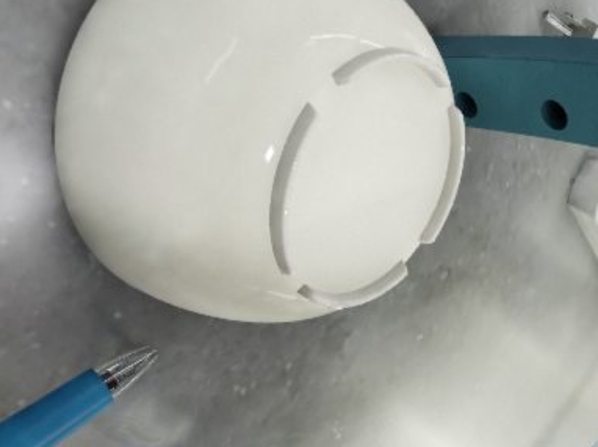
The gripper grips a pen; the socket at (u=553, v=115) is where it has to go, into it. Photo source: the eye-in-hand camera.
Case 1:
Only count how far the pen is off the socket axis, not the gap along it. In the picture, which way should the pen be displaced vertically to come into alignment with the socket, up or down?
Down

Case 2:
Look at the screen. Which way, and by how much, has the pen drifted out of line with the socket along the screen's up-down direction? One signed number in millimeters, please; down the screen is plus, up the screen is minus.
-13.9 mm

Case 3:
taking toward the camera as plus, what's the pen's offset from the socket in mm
+2.3 mm

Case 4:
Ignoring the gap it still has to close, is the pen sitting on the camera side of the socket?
Yes

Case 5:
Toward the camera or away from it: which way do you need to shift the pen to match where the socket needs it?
Away

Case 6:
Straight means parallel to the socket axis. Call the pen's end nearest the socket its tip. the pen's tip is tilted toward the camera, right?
no
